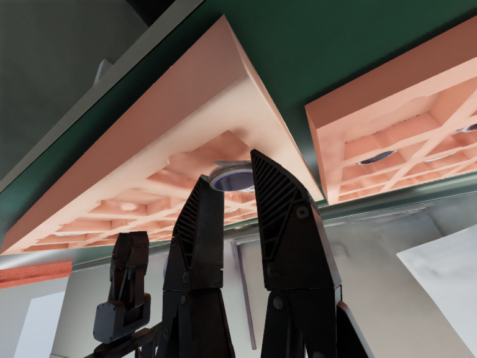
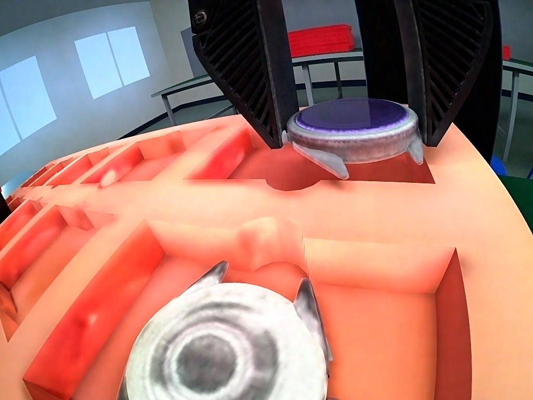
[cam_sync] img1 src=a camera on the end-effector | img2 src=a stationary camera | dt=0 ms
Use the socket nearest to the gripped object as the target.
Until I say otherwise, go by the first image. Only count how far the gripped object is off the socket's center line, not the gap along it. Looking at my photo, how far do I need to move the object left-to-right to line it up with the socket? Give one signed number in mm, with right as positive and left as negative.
-19.6 mm
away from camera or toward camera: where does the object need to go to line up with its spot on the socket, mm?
away from camera, 2.7 mm
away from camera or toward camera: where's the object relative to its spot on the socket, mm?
toward camera, 2.7 mm
